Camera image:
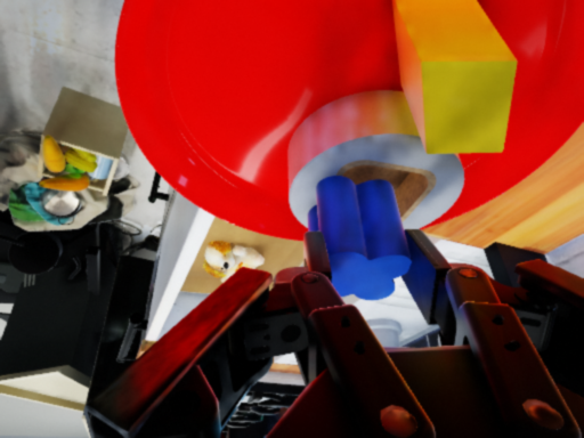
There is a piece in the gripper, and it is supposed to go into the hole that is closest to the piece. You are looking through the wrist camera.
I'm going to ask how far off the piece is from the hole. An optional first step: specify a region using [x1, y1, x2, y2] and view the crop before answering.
[260, 70, 510, 320]
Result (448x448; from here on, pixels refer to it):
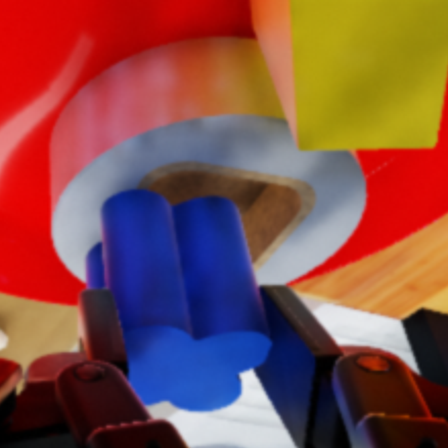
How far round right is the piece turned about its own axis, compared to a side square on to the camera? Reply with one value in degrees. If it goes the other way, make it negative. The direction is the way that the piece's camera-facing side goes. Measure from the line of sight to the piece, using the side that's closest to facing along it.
21
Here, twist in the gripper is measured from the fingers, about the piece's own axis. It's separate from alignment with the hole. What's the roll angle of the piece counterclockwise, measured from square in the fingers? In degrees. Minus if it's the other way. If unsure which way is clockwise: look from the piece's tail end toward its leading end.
-10
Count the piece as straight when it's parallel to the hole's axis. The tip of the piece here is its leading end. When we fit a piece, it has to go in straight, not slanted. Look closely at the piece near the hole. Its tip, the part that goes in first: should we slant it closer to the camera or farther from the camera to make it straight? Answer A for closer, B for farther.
A
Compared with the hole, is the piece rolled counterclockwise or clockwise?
Counterclockwise
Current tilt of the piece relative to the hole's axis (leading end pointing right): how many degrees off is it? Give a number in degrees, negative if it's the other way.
-1
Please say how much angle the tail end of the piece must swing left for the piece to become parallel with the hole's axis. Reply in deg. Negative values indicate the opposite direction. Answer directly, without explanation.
1
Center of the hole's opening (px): [205, 228]
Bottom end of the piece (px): [159, 240]
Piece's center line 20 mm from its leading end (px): [169, 302]
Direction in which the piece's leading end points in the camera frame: [-0.03, -0.78, 0.63]
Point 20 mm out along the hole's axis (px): [216, 294]
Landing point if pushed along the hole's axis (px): [158, 234]
